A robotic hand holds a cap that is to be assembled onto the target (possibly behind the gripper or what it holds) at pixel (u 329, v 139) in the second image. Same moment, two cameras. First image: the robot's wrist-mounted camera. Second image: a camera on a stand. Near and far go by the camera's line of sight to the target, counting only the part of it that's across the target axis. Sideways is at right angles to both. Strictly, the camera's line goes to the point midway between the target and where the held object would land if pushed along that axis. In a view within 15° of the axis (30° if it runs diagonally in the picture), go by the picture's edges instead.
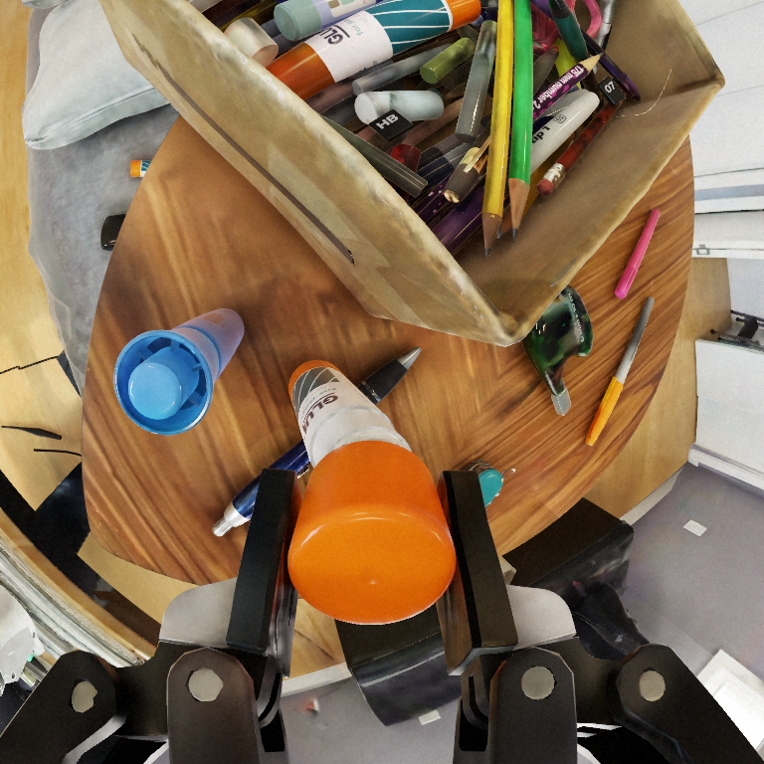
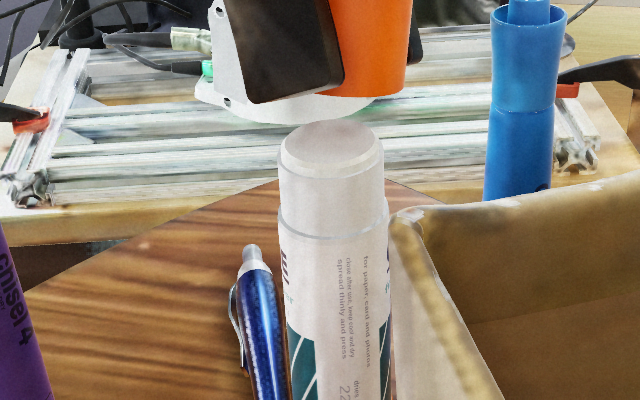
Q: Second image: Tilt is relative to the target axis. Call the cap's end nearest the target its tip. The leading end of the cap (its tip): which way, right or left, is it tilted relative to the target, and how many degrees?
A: Left, 7°
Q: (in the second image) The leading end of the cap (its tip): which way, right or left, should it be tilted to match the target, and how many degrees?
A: Right, 7°
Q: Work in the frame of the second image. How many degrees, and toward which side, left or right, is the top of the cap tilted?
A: 7 degrees, right
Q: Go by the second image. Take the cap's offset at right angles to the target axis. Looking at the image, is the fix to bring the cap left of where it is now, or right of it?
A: The fix is to bring it left.
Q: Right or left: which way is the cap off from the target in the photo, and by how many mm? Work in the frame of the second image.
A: Right, 3.6 mm
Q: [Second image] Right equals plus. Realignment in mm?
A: -3.6 mm
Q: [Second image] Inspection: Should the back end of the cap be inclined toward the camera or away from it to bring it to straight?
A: The back end should be inclined 13° toward the camera.
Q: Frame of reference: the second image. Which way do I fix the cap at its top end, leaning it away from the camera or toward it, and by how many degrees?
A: Toward the camera, 13°
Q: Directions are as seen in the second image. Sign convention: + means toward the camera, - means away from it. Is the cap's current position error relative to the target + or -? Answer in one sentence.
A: The error is -.
